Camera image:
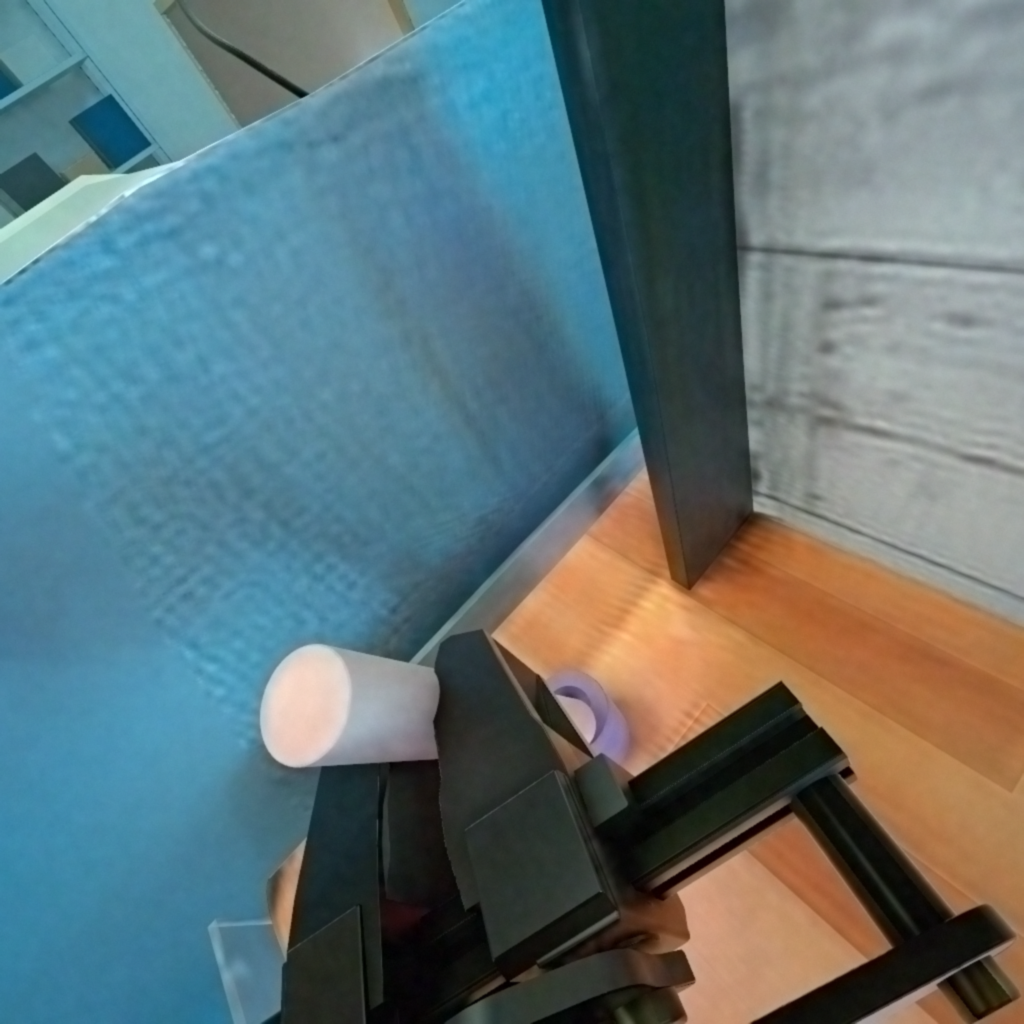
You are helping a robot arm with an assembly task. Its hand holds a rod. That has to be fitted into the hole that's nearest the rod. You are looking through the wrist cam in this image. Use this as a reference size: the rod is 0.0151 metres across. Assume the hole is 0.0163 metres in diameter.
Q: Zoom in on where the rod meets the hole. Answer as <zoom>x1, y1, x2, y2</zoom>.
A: <zoom>520, 670, 660, 810</zoom>
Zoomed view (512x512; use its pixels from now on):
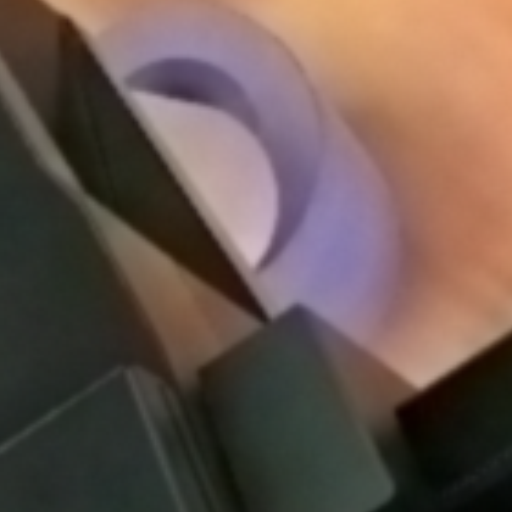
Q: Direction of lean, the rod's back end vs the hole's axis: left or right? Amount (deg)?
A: Left, 2°
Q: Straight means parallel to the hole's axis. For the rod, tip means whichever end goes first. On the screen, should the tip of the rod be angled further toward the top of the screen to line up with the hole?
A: No
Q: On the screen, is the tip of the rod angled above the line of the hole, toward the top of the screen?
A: Yes
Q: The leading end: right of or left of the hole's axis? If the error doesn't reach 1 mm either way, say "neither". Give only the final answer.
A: Right
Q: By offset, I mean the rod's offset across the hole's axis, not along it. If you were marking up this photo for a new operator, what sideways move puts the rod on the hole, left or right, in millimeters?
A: Left, 2.6 mm
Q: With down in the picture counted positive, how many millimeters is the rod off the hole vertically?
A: 5.9 mm
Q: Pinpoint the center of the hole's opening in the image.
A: [174, 147]
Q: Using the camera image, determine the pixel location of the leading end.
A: [193, 197]
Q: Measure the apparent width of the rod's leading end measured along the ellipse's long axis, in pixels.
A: 190 px
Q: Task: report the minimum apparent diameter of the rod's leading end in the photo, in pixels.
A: 168 px
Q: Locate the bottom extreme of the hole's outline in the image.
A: [180, 242]
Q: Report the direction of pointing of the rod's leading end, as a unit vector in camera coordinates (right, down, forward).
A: [0.40, 0.36, 0.84]
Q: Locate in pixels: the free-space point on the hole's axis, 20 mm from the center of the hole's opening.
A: [101, 73]
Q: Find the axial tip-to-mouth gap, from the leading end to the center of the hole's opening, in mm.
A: 4.3 mm
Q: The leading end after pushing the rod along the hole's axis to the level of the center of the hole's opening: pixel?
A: [207, 212]
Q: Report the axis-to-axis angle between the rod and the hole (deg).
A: 14°
